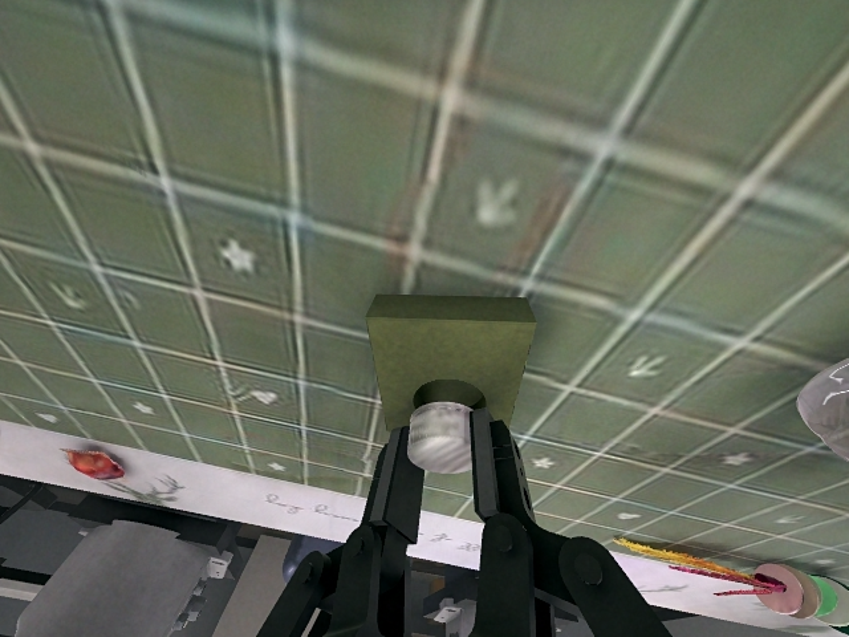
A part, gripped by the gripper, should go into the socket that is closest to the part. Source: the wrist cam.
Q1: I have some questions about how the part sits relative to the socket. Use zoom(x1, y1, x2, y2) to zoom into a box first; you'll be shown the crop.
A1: zoom(380, 340, 520, 480)
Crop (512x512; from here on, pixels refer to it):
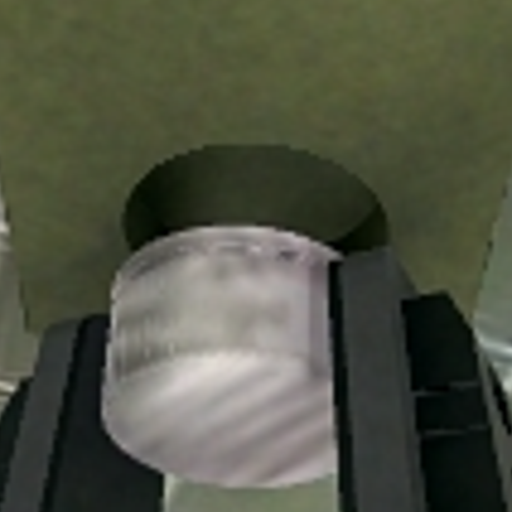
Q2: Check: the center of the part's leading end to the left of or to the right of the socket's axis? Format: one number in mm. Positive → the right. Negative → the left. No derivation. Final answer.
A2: -1.6
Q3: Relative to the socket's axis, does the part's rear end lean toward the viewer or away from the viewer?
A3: Away
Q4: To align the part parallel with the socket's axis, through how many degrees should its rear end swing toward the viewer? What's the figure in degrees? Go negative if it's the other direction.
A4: +3
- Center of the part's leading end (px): (238, 298)
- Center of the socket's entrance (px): (253, 234)
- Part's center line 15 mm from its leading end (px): (239, 422)
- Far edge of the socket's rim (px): (250, 312)
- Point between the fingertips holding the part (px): (241, 375)
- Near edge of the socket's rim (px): (257, 143)
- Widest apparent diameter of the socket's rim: 267 px
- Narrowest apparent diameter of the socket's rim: 169 px
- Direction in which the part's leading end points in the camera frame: [0.06, -0.62, 0.78]
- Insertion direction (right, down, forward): [0.10, -0.57, 0.81]
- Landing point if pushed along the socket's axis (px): (241, 233)
